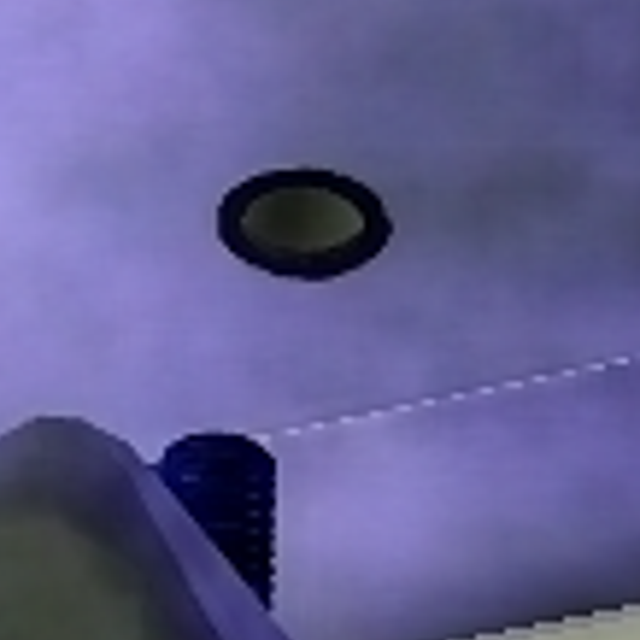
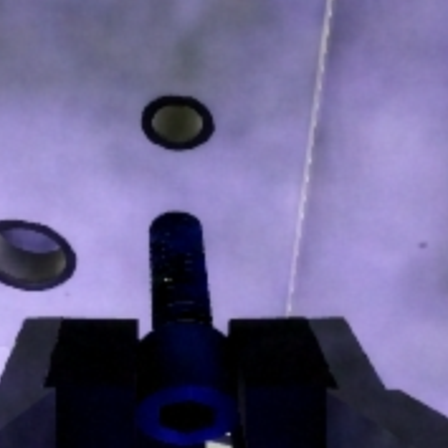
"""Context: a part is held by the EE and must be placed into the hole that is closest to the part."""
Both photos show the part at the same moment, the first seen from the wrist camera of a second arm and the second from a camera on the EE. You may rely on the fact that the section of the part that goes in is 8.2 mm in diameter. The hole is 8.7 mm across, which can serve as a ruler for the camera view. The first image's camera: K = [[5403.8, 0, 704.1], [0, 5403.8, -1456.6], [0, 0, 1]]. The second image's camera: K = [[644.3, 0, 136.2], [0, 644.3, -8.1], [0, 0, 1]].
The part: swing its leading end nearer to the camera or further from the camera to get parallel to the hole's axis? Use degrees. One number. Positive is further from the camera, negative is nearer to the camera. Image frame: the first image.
4

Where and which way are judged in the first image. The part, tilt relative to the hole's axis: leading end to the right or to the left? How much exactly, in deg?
left, 2 degrees

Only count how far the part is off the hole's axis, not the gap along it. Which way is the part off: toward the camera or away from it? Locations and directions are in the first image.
Away from the camera, 2.4 mm.

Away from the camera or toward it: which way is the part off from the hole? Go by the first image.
away
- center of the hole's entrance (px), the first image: (303, 224)
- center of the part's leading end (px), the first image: (218, 460)
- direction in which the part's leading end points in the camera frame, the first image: [-0.03, -0.65, 0.76]
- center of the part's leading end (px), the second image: (175, 226)
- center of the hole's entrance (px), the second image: (177, 123)
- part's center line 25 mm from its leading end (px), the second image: (185, 390)
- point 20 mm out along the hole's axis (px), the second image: (173, 212)
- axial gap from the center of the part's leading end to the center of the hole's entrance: 18.1 mm
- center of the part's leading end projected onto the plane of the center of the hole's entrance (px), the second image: (178, 146)
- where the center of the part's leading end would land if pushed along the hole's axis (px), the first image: (237, 241)

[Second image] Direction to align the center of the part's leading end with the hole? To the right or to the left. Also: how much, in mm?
left, 0.4 mm
